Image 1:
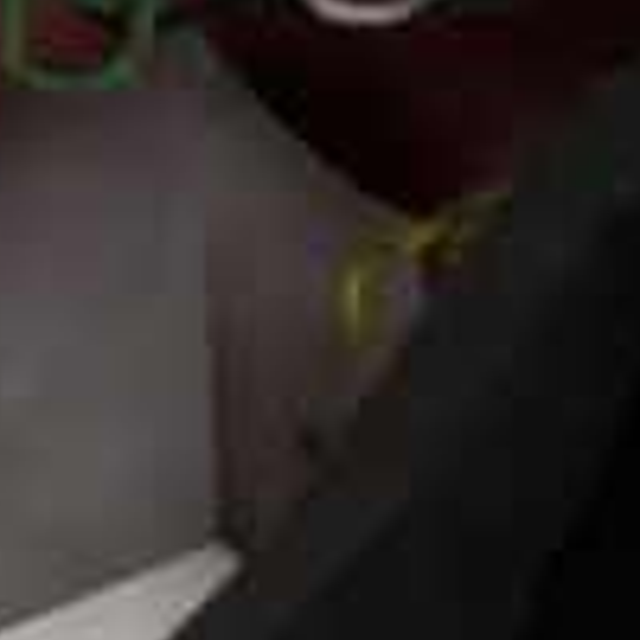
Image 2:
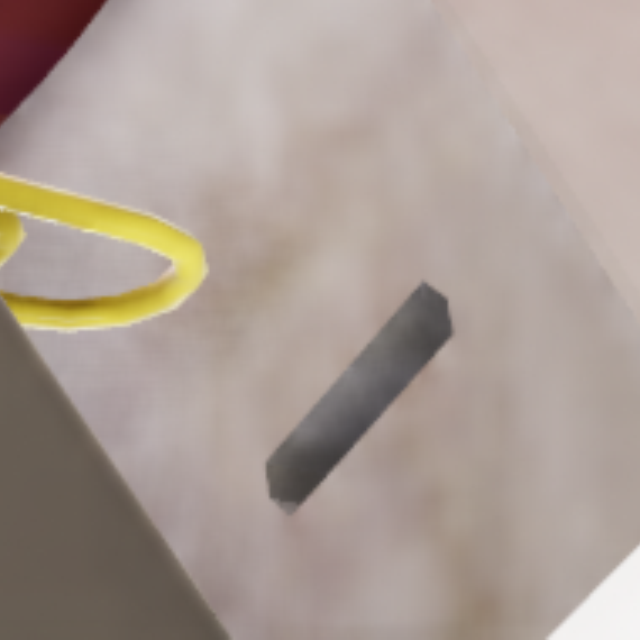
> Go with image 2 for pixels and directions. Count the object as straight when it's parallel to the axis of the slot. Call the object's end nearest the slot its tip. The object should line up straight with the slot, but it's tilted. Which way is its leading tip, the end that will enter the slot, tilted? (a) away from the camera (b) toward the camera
b
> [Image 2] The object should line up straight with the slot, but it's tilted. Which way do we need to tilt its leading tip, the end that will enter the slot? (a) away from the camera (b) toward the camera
a
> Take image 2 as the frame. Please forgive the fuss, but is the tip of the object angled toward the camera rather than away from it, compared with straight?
Yes
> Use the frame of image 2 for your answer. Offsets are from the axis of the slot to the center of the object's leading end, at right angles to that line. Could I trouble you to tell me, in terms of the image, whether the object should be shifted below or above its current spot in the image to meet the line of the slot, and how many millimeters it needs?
Below, 2.0 mm
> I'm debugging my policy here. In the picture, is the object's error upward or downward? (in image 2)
Upward
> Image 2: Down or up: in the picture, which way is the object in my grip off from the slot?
up
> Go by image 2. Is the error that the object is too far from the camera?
Yes
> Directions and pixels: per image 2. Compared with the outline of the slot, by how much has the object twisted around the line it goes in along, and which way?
Clockwise, 23°.
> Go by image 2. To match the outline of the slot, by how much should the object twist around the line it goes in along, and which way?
Anticlockwise, 23°.
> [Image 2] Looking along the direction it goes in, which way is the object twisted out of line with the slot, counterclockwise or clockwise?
It's twisted 23° clockwise out of line.
